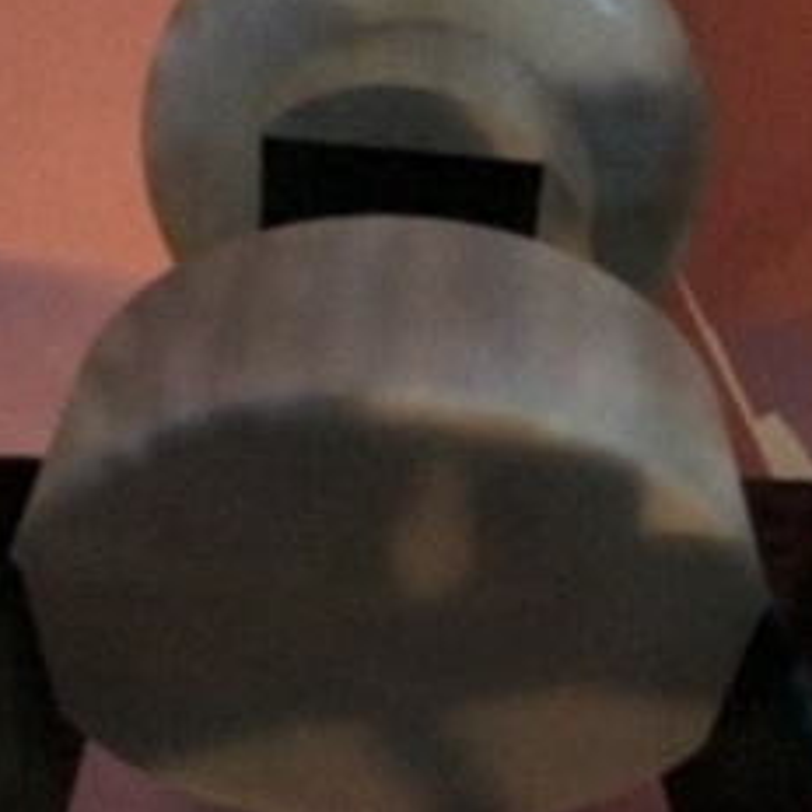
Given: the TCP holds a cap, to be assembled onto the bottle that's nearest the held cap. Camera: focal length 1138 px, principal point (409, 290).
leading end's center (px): (394, 479)
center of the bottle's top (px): (393, 278)
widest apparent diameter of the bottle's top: 397 px
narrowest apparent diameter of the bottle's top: 356 px
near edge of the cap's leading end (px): (454, 220)
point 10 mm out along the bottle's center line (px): (380, 340)
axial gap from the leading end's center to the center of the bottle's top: 23 mm
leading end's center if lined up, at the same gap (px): (357, 446)
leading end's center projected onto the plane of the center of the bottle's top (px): (421, 305)
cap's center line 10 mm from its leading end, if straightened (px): (377, 592)

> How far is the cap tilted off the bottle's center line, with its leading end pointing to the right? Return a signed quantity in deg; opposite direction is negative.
-5

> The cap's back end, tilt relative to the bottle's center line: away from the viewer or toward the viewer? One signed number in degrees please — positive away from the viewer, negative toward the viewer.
13

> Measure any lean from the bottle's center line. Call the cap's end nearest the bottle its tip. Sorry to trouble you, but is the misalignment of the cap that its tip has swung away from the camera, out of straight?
No

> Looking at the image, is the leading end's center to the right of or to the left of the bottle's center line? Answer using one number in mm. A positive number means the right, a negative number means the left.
3

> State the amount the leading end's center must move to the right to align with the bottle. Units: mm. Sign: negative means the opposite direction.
-3

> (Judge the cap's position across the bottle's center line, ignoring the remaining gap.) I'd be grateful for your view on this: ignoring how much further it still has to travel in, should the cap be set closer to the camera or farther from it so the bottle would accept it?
closer
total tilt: 14°
